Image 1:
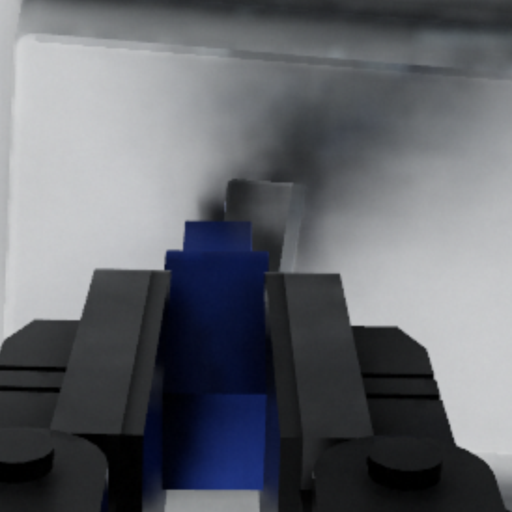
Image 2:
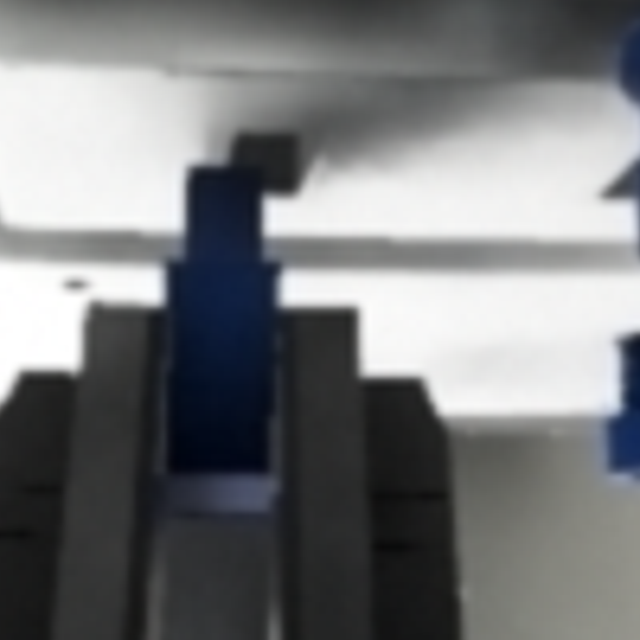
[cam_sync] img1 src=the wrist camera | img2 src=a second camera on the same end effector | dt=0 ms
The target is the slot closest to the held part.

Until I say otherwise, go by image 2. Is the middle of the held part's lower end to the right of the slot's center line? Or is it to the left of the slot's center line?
Left
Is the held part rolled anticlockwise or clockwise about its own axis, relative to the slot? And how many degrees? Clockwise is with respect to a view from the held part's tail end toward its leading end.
Anticlockwise, 5 degrees
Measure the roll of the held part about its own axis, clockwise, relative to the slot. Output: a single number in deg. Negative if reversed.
-5
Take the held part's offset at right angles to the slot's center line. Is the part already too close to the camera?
No
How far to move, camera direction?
2.4 mm toward the camera.
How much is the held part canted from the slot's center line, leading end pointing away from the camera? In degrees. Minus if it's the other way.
14
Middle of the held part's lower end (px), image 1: (217, 303)
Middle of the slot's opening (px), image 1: (256, 259)
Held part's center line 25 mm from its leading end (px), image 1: (213, 436)
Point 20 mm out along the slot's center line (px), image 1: (260, 399)
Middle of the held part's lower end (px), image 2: (226, 216)
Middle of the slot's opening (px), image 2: (270, 167)
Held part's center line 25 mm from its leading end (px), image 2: (218, 483)
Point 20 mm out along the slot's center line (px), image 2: (269, 392)
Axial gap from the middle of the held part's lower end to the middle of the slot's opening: 3.9 mm
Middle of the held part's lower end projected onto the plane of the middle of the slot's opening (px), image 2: (226, 174)
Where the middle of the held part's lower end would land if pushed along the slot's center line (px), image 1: (217, 278)
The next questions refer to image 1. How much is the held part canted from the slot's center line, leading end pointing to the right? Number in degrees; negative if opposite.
0
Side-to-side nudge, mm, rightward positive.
3.9 mm
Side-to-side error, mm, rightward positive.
-3.9 mm
